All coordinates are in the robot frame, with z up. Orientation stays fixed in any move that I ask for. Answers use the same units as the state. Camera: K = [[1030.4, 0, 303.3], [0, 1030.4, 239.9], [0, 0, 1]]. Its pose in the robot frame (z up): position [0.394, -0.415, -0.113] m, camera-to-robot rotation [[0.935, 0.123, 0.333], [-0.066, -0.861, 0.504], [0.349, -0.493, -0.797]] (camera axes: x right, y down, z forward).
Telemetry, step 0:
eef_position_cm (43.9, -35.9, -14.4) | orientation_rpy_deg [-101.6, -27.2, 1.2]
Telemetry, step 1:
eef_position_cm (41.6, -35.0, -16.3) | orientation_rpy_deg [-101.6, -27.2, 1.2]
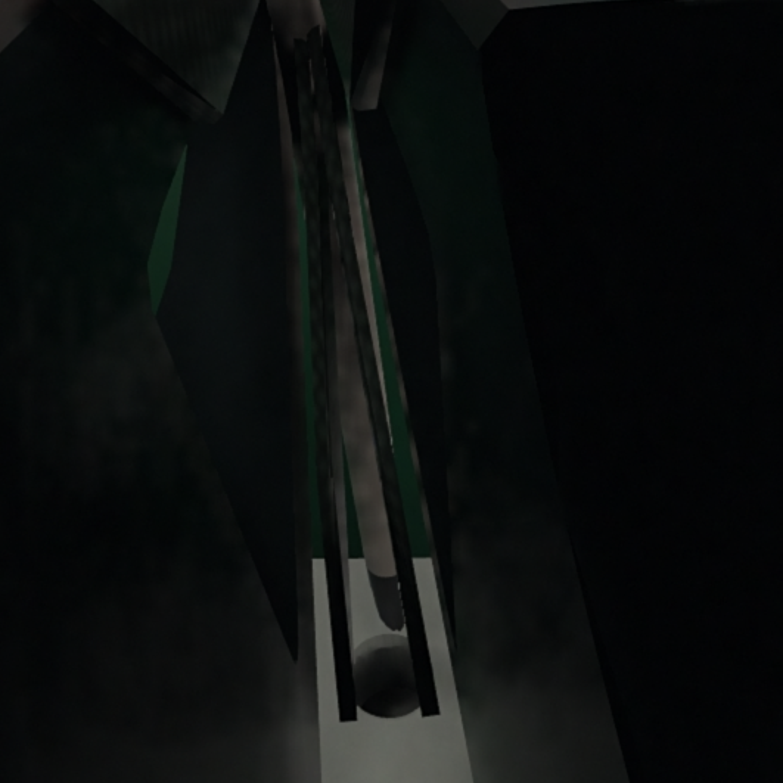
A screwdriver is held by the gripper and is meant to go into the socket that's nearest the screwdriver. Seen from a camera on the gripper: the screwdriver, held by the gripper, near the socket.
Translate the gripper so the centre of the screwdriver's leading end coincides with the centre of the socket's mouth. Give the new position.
(41.6, -35.5, -16.6)

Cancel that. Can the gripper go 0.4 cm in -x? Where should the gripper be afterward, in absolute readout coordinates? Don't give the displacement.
(41.2, -35.0, -16.3)

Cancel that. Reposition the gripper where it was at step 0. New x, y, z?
(43.9, -35.9, -14.4)
